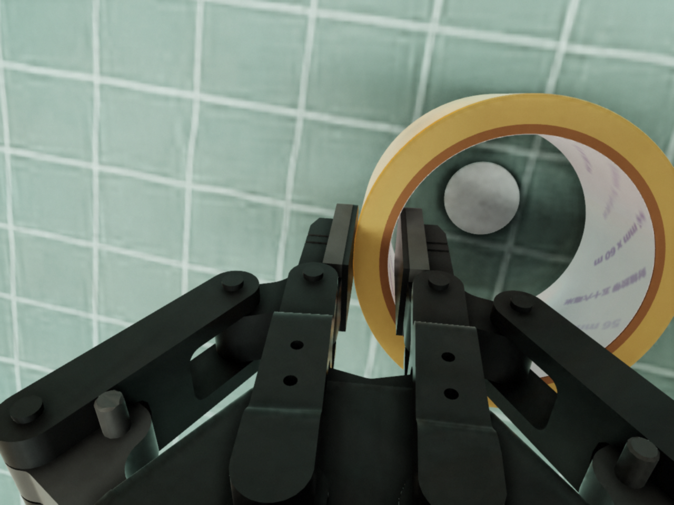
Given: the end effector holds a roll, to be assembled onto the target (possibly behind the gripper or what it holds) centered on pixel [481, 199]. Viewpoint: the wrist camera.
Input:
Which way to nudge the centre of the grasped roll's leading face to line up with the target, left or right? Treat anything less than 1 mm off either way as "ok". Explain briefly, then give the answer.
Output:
Leading end at [485, 222], target at [481, 199]
Gap along the axis ≈ 4.8 mm
Pushed straight on, it lands at [484, 219]
Its miss has a component of 4.0 px right
Scale that way ≈ 2.64 px/mm
Offset = 4.0 / 2.64 = 1.5 mm
Answer: left

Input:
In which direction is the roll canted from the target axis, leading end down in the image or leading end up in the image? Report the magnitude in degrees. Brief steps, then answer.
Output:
Leading end at [485, 222]
50 mm back along its center line: [514, 261]
If it were straight, that would be at [496, 259]
The difference has a component of 1.0 px down in the image
At about 3.26 px/mm, that's 1.0 / 3.26 = 0.3 mm
Its tail end leans asin(0.3 / 50) = 0° that way
Answer: 0°

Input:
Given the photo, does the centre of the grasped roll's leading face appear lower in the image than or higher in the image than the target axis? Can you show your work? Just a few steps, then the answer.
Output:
Leading end at [485, 222], target at [481, 199]
Gap along the axis ≈ 4.8 mm
Pushed straight on, it lands at [484, 219]
Its miss has a component of 19.6 px down in the image
Scale that way ≈ 2.52 px/mm
Offset = 19.6 / 2.52 = 7.8 mm
Answer: lower
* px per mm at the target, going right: 2.7
